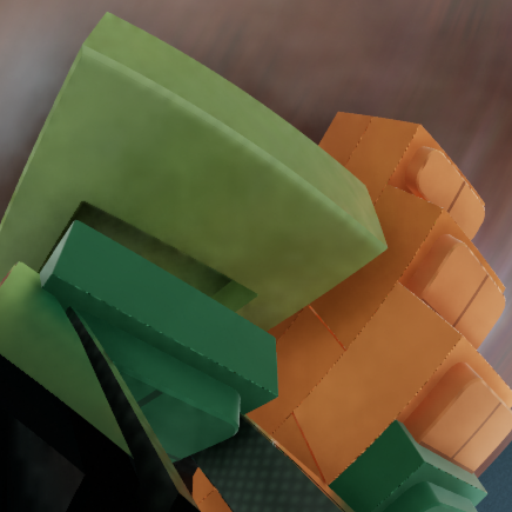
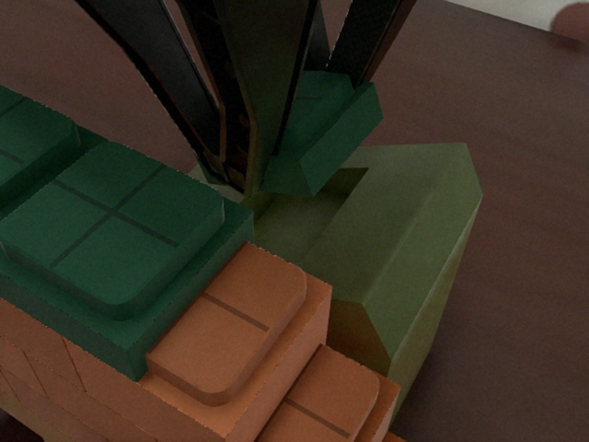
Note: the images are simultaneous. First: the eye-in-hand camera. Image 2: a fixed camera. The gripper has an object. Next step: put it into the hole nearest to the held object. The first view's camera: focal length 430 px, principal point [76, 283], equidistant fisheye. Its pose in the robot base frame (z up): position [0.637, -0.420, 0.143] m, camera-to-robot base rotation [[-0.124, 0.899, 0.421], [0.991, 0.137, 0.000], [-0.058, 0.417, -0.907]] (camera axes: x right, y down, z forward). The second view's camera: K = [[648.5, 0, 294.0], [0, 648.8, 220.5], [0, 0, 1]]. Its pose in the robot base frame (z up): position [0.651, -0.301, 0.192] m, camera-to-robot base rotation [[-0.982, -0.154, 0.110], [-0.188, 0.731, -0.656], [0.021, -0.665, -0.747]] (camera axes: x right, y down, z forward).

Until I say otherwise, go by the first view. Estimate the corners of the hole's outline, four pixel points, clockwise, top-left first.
[82, 199], [259, 294], [155, 366], [17, 305]
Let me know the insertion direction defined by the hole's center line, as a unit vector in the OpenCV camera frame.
[0.24, -0.76, 0.60]
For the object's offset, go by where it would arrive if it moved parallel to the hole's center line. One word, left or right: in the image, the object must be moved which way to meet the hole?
left
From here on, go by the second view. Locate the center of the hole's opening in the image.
[282, 210]
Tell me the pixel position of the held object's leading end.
[295, 150]
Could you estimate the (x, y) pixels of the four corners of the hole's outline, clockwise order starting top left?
[269, 169], [369, 167], [300, 262], [197, 251]
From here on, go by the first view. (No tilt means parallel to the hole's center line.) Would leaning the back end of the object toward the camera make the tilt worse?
Yes
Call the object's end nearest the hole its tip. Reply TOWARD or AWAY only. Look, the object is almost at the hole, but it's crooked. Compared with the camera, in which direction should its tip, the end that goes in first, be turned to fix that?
TOWARD
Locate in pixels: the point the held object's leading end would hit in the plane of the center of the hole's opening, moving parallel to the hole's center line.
[138, 263]
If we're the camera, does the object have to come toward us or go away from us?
away from us
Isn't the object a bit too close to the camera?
Yes
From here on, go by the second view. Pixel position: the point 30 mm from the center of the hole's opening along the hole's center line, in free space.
[228, 111]
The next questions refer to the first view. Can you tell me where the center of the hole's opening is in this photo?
[127, 301]
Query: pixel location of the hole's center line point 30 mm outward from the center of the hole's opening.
[92, 454]
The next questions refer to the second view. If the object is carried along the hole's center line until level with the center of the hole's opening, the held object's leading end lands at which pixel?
[321, 202]
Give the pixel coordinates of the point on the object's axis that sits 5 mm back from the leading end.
[288, 132]
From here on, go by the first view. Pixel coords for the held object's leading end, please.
[122, 342]
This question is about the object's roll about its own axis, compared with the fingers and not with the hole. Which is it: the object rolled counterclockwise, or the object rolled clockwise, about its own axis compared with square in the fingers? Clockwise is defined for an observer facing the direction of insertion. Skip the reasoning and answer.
counterclockwise
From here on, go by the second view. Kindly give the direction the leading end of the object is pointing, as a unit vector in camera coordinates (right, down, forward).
[0.31, 0.78, 0.55]
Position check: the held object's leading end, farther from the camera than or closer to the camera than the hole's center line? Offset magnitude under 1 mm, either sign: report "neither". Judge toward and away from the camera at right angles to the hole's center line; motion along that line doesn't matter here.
closer
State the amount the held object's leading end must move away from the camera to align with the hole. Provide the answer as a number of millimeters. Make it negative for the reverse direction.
+5.4
